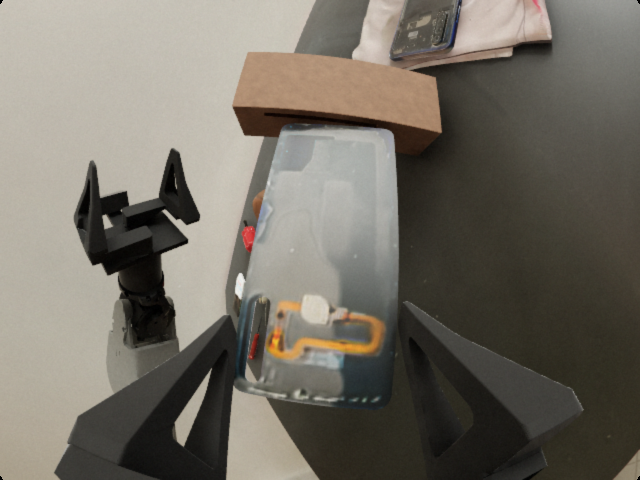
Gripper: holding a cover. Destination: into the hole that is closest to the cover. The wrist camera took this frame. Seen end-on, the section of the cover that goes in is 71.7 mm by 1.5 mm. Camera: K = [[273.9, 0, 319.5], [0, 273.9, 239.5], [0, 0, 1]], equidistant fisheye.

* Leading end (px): [337, 125]
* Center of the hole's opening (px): [320, 118]
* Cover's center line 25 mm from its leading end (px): [335, 152]
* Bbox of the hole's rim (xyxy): [264, 112, 378, 127]
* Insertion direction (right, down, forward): [0.09, -0.99, 0.10]
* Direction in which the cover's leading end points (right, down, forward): [0.09, -0.91, 0.41]
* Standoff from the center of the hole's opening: 3.8 mm
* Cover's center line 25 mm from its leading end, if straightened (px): [334, 159]
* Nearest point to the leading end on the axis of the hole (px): [320, 123]
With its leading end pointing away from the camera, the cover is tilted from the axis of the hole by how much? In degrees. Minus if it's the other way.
+18.5
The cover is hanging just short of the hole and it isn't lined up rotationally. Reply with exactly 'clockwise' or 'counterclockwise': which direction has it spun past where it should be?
counterclockwise
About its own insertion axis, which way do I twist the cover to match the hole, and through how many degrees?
Clockwise, through 7.0 degrees.
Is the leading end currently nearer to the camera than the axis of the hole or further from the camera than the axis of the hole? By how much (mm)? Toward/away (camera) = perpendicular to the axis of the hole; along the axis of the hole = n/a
0.3 mm nearer
